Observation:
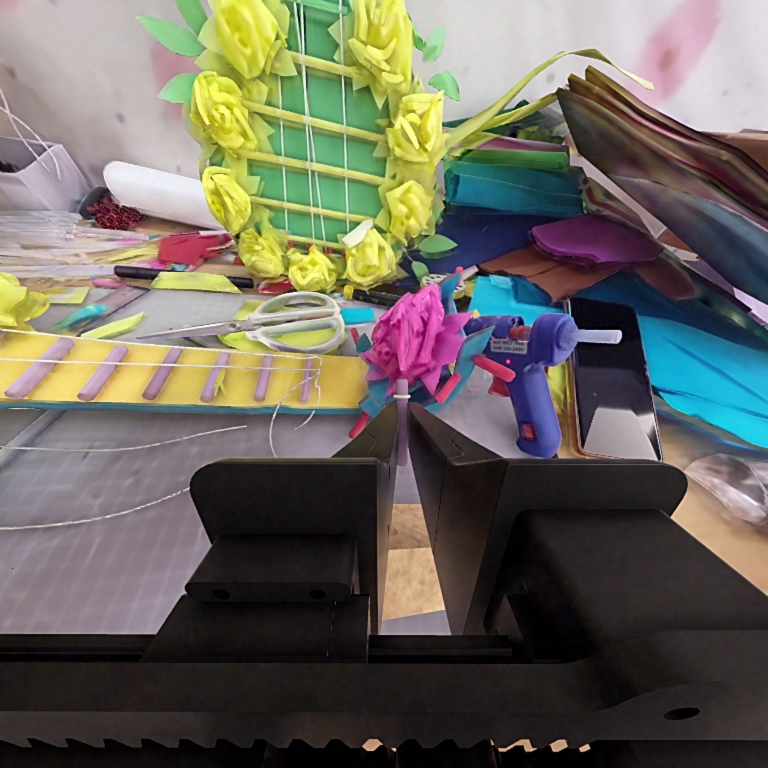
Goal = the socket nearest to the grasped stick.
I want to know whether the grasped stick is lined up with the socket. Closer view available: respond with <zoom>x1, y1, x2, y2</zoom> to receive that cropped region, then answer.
<zoom>310, 360, 500, 550</zoom>
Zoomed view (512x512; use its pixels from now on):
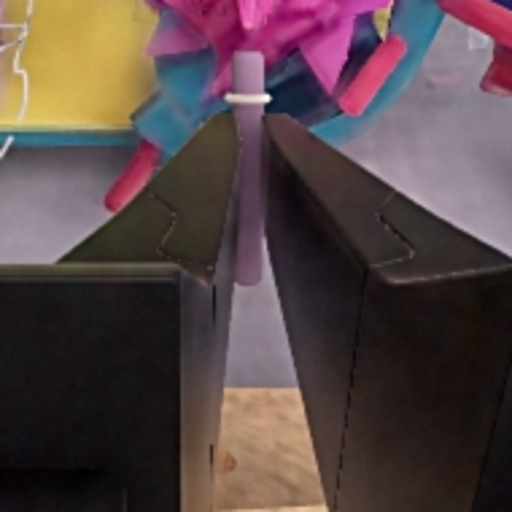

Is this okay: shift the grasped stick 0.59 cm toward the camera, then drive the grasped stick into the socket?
No. Swing the grasped stick's rear end 10 degrees right and 5 degrees away from the camera, pivoting on its leading end. Then make that move, and guide it straight in.

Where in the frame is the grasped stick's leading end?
(246, 281)

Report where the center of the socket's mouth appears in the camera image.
(214, 458)

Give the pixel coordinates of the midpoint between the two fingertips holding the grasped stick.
(242, 142)

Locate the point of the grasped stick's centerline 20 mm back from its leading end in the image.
(247, 167)

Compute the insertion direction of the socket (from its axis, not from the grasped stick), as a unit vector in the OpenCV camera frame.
[-0.20, 0.98, -0.03]

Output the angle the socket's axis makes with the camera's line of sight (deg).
61

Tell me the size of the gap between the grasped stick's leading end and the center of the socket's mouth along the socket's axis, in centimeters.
2.73

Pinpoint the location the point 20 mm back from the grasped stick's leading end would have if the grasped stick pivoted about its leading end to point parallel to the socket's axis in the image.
(268, 168)

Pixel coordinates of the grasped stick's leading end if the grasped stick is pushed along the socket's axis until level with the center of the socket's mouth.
(216, 438)

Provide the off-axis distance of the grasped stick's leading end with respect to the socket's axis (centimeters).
0.60
